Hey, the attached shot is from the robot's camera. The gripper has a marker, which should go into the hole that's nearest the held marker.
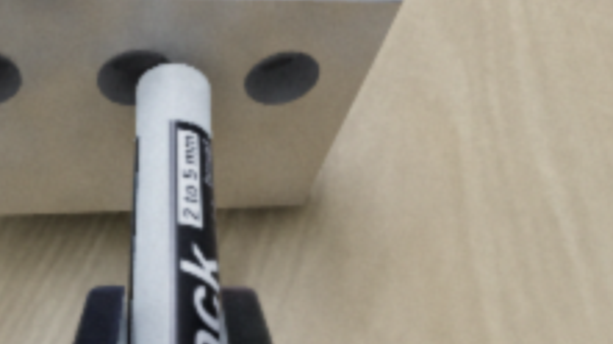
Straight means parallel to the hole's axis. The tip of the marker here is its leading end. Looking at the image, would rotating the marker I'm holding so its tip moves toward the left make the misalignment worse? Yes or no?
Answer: No
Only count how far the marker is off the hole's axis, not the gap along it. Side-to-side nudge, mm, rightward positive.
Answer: -9.0 mm
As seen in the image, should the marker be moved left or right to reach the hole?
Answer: Left
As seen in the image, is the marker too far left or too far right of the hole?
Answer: Too far right
